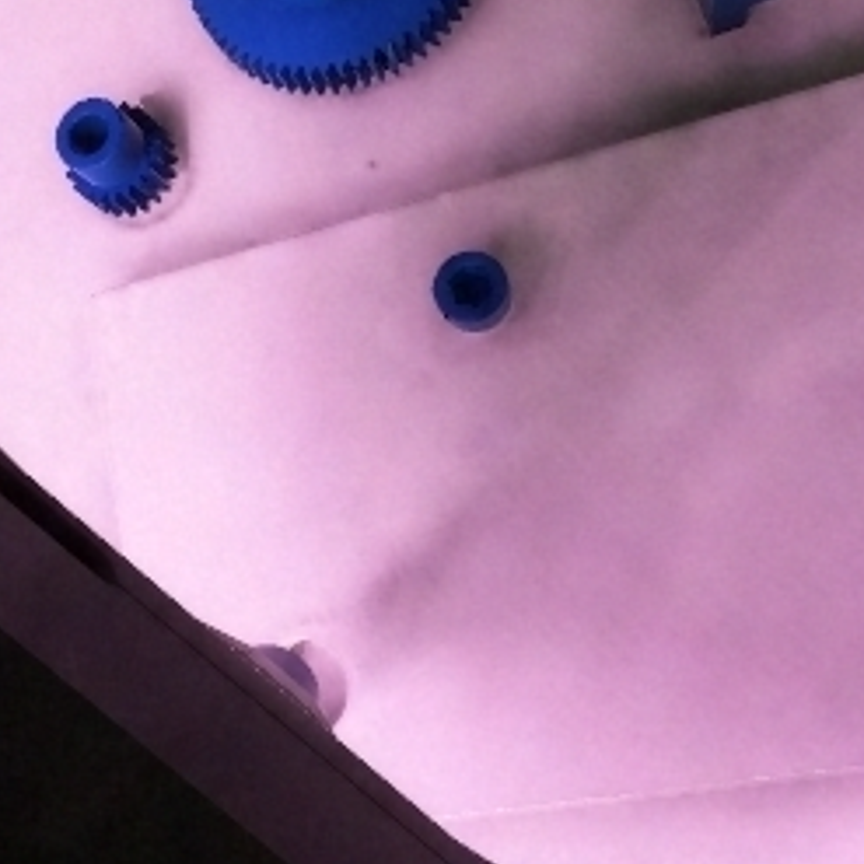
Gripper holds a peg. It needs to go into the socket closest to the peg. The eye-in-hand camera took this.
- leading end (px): (269, 694)
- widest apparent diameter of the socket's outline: 100 px
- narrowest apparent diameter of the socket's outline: 92 px
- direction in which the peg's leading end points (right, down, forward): [0.20, 0.00, 0.98]
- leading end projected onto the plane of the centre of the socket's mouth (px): (317, 681)
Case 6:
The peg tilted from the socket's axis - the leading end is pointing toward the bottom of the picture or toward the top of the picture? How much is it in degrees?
Hard to tell from this view: probably between 25° up and 7° down. I'd look again from closer, or from another side.
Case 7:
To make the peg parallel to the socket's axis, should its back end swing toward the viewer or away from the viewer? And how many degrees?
Hard to tell from this view: somewhere between 24° toward and 9° away. A closer look or another angle would help.
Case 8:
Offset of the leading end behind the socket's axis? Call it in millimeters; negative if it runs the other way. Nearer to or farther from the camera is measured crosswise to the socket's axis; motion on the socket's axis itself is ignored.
-3
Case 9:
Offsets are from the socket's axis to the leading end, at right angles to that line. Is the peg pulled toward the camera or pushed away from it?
pulled
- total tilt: 13°
